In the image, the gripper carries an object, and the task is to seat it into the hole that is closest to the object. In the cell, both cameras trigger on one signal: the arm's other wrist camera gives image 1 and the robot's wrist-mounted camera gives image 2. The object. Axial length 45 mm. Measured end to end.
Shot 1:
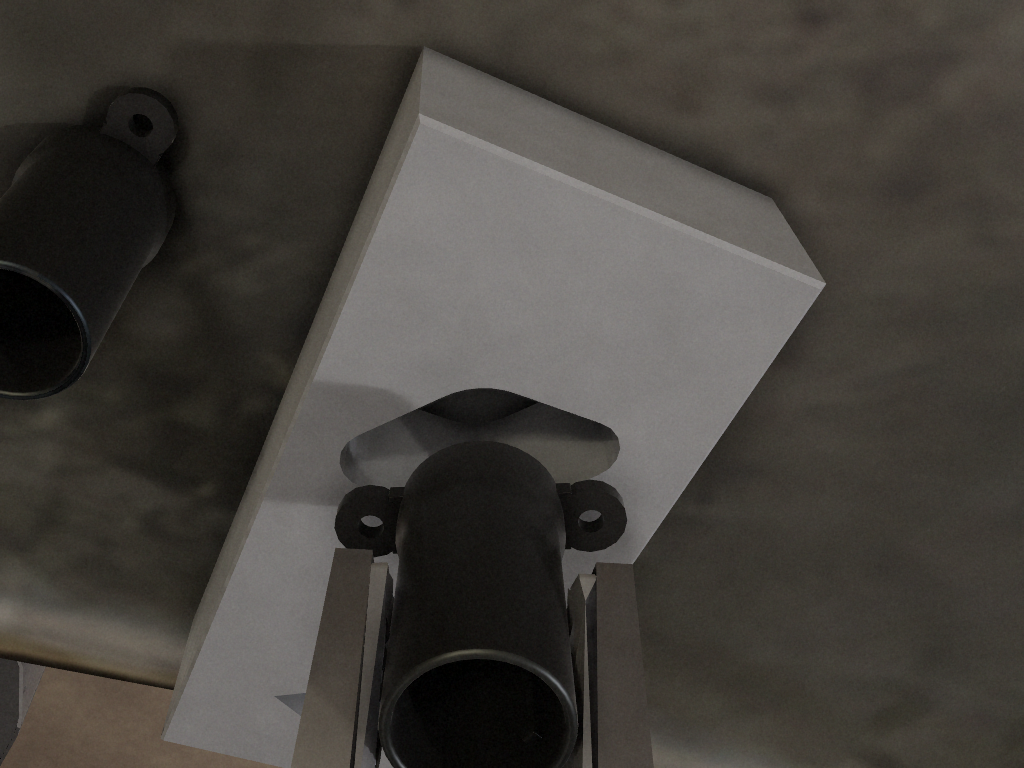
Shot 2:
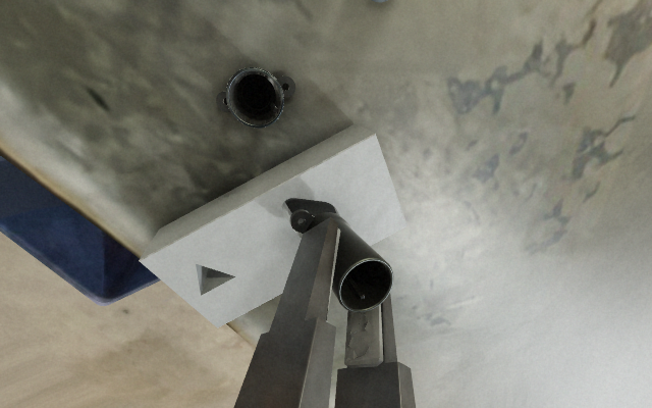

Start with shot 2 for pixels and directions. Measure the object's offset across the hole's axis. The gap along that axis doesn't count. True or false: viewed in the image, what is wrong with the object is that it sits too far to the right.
True

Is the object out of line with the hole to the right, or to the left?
right

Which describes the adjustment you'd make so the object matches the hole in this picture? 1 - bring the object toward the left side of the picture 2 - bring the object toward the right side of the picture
1

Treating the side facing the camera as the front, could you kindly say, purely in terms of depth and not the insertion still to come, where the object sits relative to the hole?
In front of it

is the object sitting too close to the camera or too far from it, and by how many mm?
too close to the camera, 1.3 mm

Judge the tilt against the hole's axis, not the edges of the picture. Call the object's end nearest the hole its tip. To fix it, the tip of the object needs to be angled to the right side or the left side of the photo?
It needs to be angled to the right side.

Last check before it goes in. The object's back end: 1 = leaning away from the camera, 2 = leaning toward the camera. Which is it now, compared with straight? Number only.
2

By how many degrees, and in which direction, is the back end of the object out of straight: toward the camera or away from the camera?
6°, toward the camera
